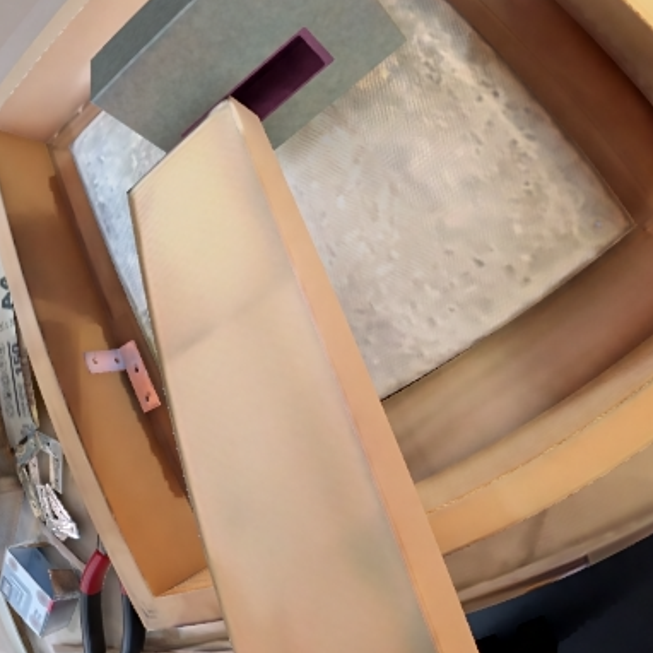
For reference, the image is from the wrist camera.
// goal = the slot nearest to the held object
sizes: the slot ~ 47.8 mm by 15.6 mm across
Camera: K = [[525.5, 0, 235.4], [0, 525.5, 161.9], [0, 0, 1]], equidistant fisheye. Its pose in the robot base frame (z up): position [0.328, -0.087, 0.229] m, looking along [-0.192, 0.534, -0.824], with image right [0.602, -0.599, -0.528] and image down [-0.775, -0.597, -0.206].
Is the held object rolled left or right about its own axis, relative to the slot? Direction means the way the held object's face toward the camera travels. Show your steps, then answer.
Across its leading end, its midline runs from (142, 199) to (243, 105)
Matched to the slot, that would run from (140, 198) to (245, 107)
So it's rolled about 2° left
Answer: left
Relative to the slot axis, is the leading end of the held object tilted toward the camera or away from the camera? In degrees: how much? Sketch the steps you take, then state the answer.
If it were straight, the held object would be seen about 40° from end-on
It's seen about 43° from end-on
Its back end leans 43 - 40 = 3° away from the camera, so its leading end points toward the camera
Answer: 3 deg toward
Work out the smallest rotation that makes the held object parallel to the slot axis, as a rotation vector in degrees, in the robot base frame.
[-3, 1, 0]
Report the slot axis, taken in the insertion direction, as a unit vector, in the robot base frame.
[0.22, 0.91, -0.35]
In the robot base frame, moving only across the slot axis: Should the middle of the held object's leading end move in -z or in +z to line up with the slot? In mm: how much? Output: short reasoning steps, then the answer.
Move right ≈ 26.3 mm, along [0.83, -0.36, -0.43]
Move away from the camera ≈ -4.5 mm, along [-0.52, -0.20, -0.83]
z: 26.3 × -0.43 + -4.5 × -0.83 = -7.6 mm
Answer: 7.6 mm -z
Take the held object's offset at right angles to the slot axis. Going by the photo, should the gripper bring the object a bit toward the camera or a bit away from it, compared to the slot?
A bit toward the camera, 4.5 mm.
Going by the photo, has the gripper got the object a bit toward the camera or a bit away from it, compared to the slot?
A bit away from the camera, 4.5 mm.
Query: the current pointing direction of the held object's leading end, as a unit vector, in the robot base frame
[0.23, 0.93, -0.30]
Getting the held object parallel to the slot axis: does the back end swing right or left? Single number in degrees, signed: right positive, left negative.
-1
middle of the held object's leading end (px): (190, 154)
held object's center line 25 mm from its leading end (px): (207, 213)
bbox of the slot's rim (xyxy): [188, 34, 326, 154]
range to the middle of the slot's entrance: 17.1 cm
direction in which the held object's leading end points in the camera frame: [-0.26, -0.67, 0.70]
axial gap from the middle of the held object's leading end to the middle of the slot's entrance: 10.4 mm
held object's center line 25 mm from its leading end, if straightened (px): (204, 211)
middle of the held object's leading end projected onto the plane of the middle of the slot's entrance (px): (185, 135)
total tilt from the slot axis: 3 deg
